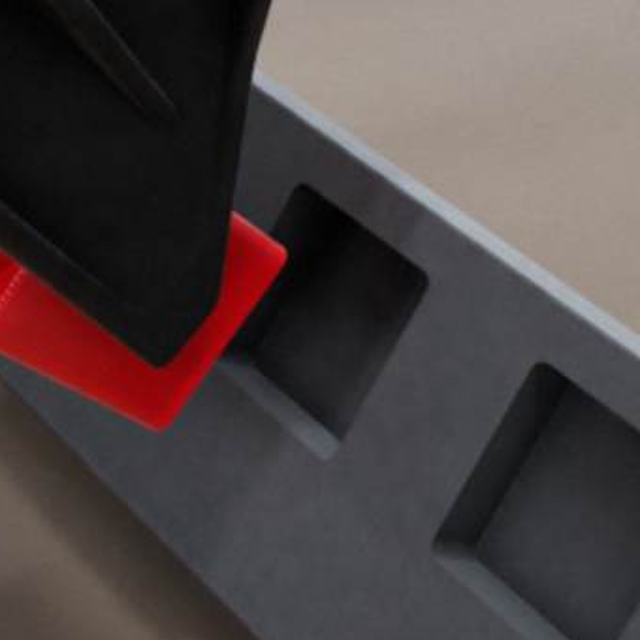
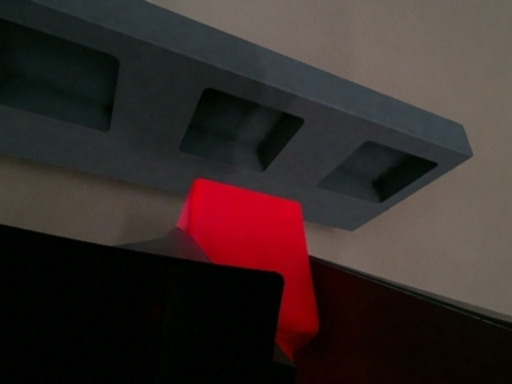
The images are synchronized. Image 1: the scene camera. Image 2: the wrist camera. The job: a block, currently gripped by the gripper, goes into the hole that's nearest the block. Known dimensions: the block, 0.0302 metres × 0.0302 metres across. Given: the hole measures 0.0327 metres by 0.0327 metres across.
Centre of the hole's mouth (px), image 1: (313, 318)
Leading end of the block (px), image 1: (165, 295)
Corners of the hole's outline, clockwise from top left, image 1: (299, 178), (433, 278), (328, 465), (203, 354)
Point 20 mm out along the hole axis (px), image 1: (225, 297)
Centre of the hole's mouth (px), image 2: (238, 136)
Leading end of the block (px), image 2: (232, 224)
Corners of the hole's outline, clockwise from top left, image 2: (205, 85), (307, 119), (262, 173), (177, 150)
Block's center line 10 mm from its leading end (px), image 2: (232, 253)
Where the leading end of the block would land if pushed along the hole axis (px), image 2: (237, 139)
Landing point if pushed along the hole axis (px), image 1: (309, 328)

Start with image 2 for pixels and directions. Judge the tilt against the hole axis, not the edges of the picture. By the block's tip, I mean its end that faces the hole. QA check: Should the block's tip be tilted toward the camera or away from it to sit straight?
The tip should be tilted 13° toward the camera.

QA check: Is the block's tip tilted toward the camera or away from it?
The tip is tilted 13° away from the camera.

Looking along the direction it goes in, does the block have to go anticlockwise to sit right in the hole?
No

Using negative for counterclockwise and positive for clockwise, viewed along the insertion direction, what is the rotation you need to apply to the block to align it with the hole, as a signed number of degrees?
+2°

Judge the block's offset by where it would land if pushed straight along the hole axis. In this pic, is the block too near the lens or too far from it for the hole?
Too far

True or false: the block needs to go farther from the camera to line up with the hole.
False

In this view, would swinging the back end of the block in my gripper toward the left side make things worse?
No

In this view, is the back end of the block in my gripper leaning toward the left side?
No
